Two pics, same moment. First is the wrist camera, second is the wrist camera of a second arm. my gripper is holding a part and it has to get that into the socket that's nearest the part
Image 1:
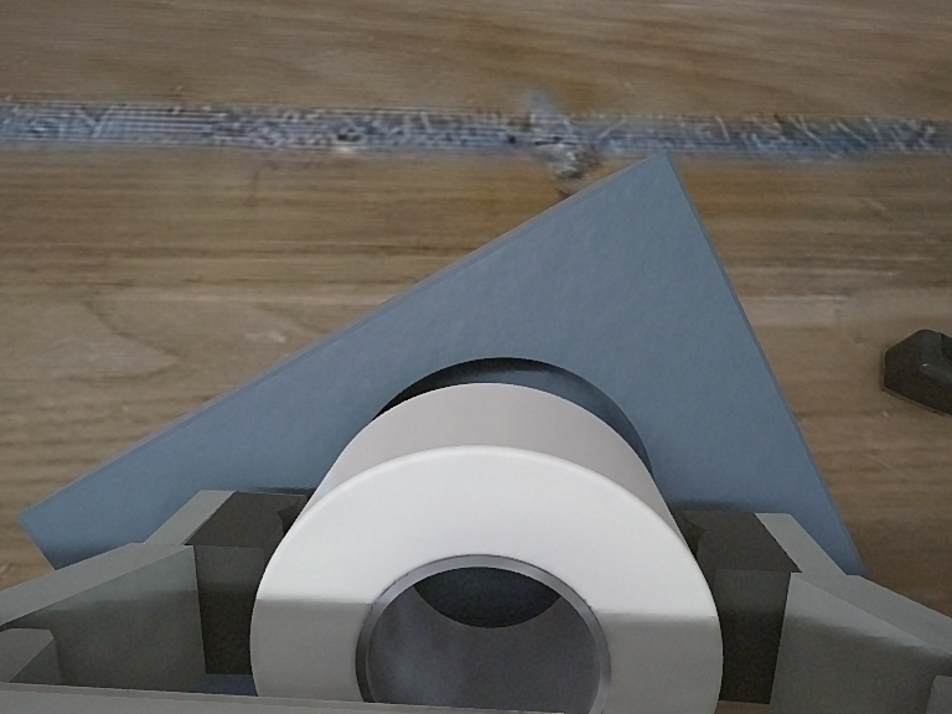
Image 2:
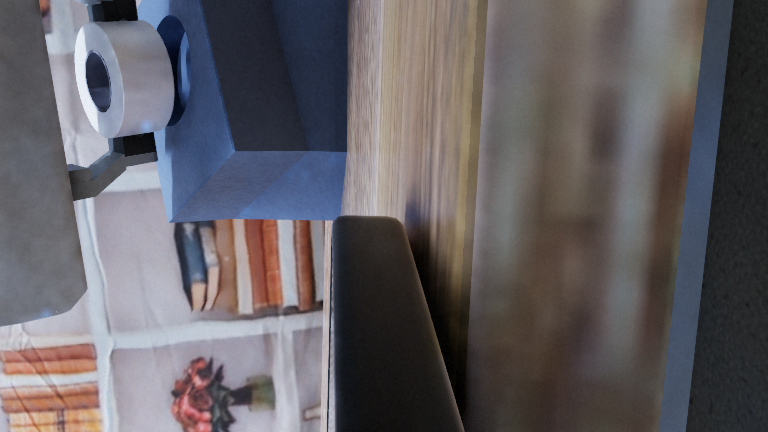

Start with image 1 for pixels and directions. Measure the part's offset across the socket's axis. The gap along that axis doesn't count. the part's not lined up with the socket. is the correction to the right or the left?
to the right
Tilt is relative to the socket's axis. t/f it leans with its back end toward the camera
false
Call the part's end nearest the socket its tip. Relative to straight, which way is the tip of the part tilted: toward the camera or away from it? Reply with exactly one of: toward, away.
toward
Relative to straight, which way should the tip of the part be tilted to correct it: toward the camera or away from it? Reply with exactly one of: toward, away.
away
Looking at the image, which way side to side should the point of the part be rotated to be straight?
Left
